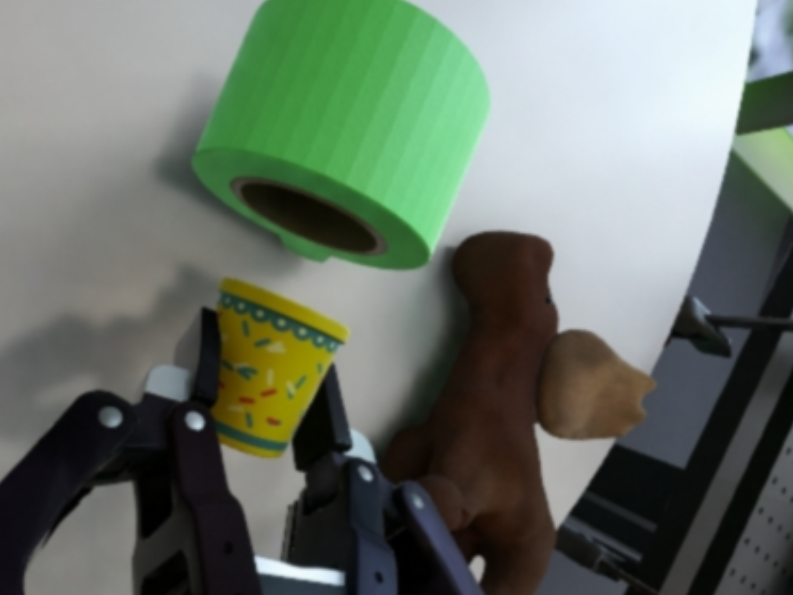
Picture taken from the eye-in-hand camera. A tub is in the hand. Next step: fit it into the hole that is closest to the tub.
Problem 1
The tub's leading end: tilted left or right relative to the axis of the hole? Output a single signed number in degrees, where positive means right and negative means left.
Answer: 0

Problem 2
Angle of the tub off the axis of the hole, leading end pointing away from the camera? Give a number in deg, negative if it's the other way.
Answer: 1

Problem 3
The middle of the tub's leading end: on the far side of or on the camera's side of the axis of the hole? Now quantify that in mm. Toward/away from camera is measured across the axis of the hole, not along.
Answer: Unclear from this view: probably between 2.0 mm to the camera's side and 8.0 mm to the far side. I'd look again from closer, or from another side.
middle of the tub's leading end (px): (286, 304)
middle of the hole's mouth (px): (307, 220)
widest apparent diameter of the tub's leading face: 139 px
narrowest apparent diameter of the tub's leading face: 11 px
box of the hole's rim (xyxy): [240, 183, 377, 251]
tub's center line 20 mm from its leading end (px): (263, 358)
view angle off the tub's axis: 86 degrees
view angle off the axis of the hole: 75 degrees
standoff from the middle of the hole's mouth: 28.3 mm
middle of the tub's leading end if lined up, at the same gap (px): (274, 298)
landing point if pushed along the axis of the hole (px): (318, 229)
